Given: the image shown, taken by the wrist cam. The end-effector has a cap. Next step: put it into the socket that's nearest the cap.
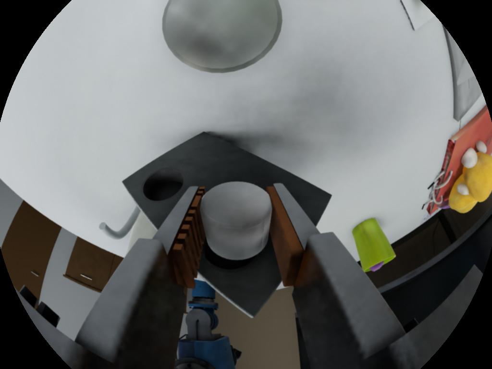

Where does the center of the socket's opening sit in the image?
(230, 240)
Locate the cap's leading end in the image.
(237, 234)
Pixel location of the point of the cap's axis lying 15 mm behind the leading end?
(236, 207)
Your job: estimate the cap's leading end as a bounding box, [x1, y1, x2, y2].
[206, 213, 267, 260]
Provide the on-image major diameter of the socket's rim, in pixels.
59 px
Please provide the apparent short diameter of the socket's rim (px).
53 px
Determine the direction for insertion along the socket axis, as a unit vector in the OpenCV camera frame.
[-0.03, 0.69, 0.72]
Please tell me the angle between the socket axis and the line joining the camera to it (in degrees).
26°
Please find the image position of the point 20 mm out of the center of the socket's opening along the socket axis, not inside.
(227, 216)
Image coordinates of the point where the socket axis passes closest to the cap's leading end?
(229, 234)
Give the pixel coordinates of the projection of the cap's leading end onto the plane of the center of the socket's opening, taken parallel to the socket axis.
(237, 240)
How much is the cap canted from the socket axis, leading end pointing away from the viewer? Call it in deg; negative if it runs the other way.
-13
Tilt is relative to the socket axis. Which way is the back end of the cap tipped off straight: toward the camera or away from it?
The back end is tipped away from the camera.
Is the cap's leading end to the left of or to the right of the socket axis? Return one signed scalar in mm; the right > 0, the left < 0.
3
